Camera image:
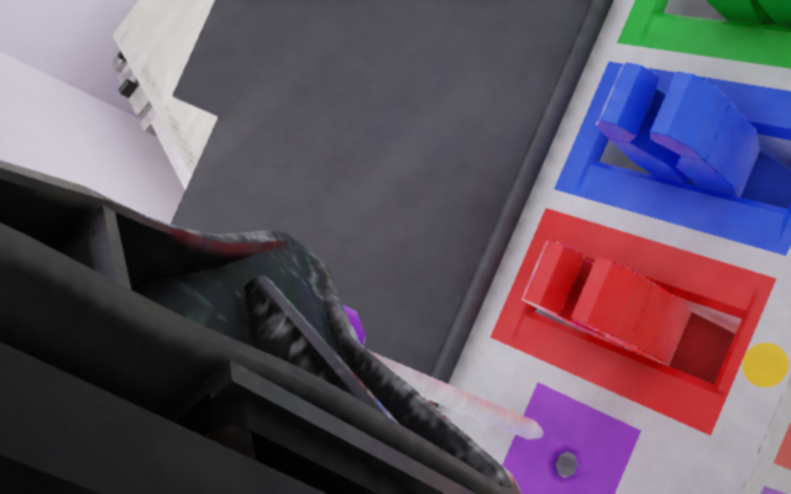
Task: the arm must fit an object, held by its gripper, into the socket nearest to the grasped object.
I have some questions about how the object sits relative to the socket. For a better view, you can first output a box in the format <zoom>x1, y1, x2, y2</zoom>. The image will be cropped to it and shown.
<zoom>470, 304, 660, 494</zoom>
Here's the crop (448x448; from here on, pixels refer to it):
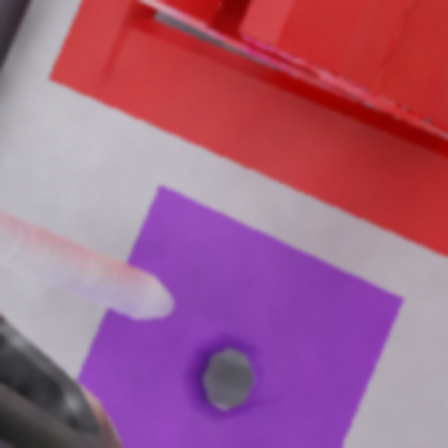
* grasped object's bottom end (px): [164, 305]
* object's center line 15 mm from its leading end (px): [78, 269]
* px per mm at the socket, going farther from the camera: 7.9
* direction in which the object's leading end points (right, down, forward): [0.70, 0.37, 0.61]
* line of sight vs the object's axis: 40°
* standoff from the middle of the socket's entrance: 17.0 mm
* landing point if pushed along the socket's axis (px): [239, 328]
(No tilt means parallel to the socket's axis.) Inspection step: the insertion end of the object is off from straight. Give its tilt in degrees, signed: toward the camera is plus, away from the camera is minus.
8°
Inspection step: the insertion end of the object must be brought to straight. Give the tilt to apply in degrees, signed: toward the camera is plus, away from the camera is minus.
-8°
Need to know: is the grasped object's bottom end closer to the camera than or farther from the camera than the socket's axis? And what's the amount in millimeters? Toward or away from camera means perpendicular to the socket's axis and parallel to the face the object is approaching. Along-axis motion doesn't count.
1.2 mm closer
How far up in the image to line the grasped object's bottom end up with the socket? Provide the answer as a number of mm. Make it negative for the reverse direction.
-6.0
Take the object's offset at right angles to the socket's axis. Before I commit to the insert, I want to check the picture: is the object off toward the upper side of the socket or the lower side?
It's off toward the upper side in the picture.
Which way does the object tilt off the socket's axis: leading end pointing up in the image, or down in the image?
down
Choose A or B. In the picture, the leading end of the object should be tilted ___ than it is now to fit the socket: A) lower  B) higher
B
